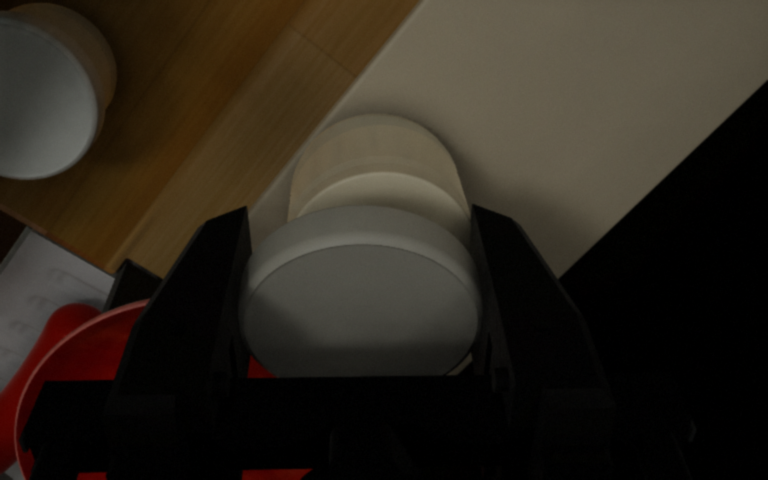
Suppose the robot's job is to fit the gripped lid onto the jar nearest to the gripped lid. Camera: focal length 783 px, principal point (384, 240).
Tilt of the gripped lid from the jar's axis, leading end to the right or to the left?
Right
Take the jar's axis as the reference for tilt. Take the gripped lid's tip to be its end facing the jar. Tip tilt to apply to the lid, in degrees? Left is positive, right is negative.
+2°
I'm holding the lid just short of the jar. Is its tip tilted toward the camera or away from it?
Toward the camera.
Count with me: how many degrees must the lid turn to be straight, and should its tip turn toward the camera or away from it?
15 degrees, away from the camera.
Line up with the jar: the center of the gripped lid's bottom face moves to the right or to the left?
Right
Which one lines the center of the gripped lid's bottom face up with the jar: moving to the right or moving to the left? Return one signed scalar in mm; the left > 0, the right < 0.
-4.5
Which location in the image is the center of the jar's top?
(381, 261)
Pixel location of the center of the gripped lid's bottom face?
(360, 293)
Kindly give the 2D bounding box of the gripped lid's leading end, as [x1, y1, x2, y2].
[241, 203, 478, 367]
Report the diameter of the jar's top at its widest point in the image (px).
195
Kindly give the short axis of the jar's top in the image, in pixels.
166
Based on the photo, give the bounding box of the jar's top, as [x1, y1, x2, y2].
[285, 174, 477, 339]
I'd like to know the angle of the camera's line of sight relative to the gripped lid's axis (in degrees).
47
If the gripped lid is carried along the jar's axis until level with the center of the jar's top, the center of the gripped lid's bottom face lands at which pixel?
(359, 264)
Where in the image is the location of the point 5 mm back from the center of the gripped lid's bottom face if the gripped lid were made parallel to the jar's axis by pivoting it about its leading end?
(361, 308)
